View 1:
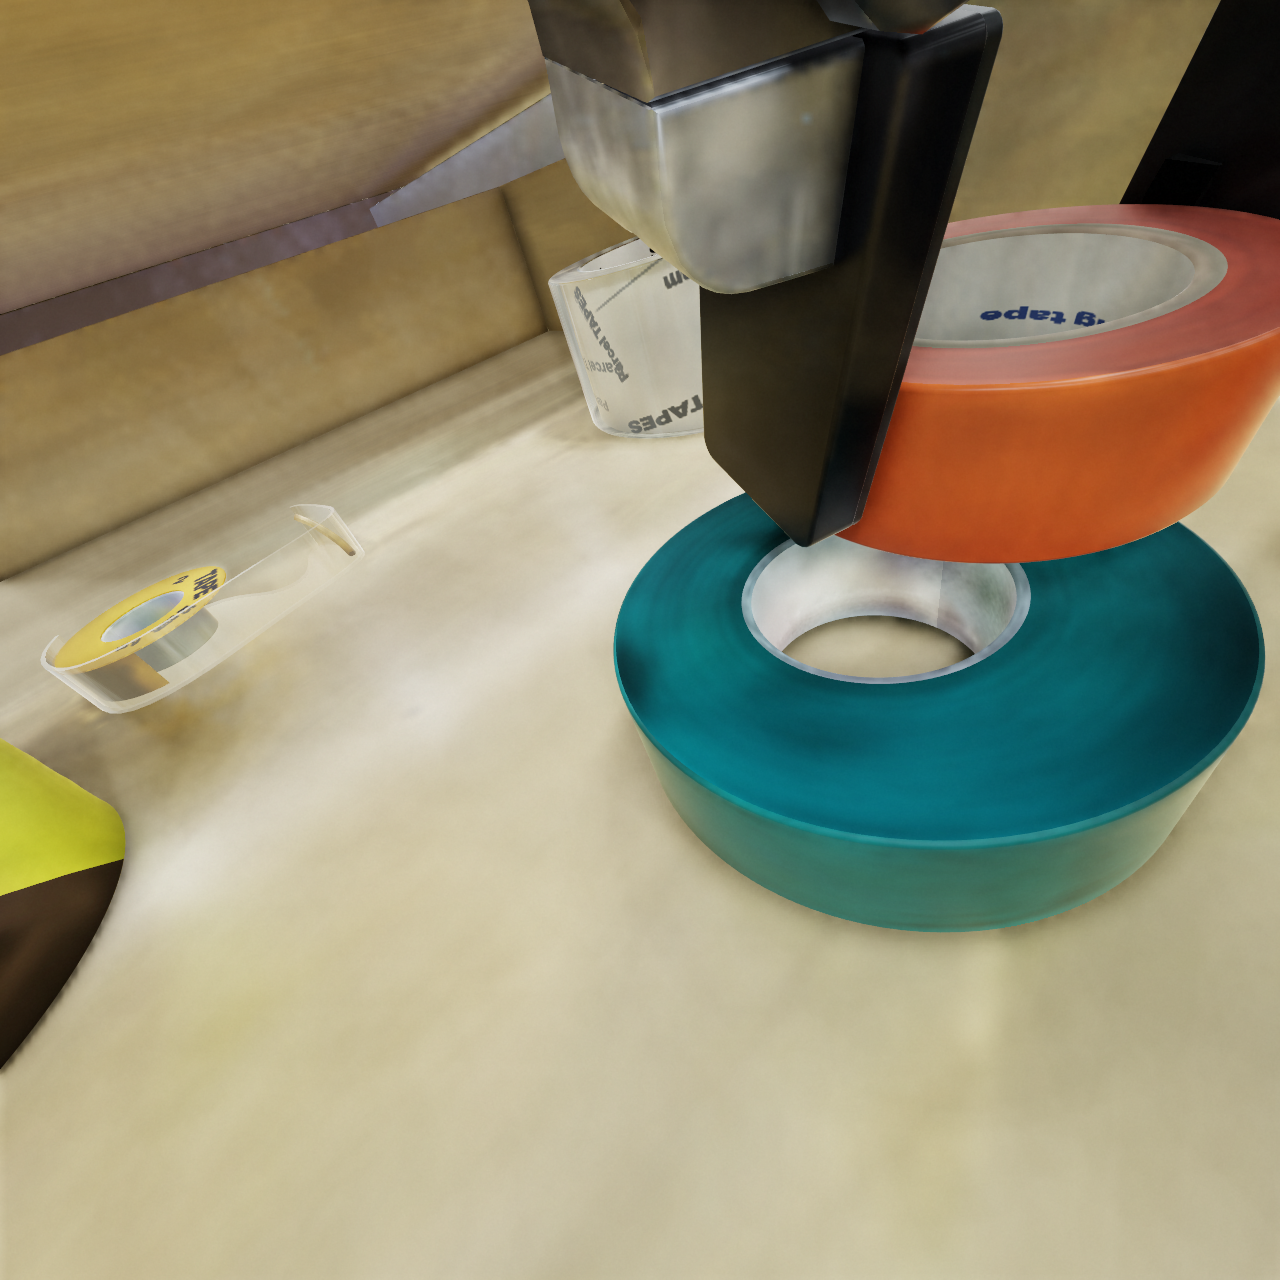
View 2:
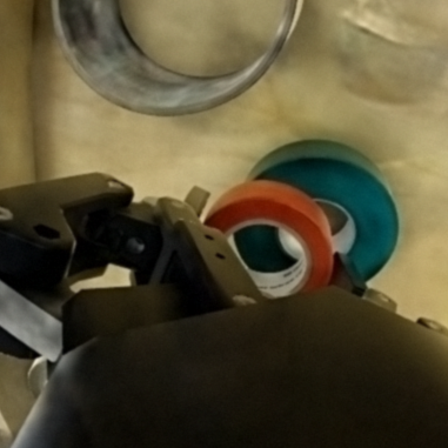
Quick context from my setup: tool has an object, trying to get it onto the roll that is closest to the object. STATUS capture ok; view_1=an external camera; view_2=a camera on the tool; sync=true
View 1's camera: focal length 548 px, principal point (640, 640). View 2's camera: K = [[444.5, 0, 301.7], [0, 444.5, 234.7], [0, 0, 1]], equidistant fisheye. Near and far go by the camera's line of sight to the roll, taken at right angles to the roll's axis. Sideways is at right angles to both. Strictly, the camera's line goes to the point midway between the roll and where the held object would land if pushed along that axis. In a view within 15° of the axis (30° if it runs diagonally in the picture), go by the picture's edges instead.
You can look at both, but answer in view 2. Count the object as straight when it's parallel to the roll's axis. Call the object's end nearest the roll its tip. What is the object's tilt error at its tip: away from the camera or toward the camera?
The tip is off by 5.7° away from the camera.

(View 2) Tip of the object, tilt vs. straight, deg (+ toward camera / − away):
-5.7°

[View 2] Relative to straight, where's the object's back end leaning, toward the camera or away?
It's leaning toward the camera.

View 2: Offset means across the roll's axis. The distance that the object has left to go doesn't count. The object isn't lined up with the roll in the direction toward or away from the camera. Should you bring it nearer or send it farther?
Farther

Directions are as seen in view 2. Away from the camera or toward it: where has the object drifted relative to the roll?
Toward it

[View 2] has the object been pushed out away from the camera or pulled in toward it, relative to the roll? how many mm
pulled in toward the camera, 2.2 mm

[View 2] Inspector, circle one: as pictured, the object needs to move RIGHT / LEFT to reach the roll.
Right

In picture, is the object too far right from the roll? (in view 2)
No
